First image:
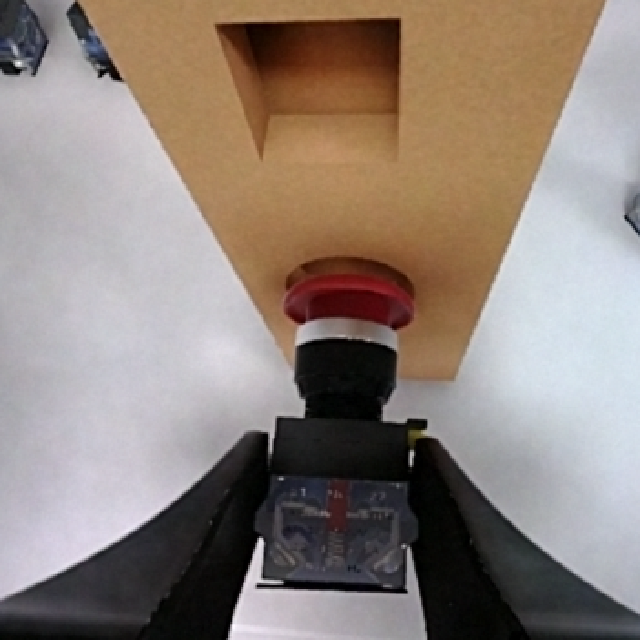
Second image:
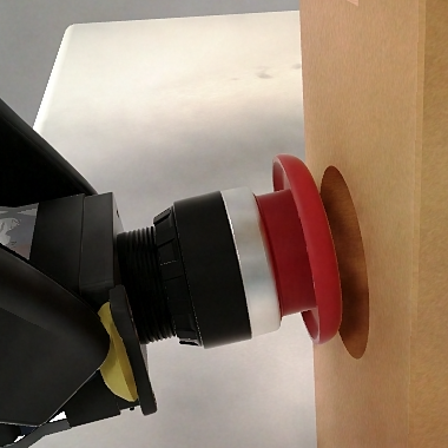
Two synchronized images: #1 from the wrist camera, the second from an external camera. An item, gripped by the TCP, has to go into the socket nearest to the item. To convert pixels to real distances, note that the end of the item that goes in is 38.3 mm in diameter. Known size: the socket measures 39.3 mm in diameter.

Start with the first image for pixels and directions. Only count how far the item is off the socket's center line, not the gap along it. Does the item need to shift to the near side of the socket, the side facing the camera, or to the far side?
far
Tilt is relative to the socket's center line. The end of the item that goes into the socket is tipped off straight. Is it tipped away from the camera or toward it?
toward
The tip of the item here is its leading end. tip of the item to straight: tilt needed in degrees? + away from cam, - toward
+5°
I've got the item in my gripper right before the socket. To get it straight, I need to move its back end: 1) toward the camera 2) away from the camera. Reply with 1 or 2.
1
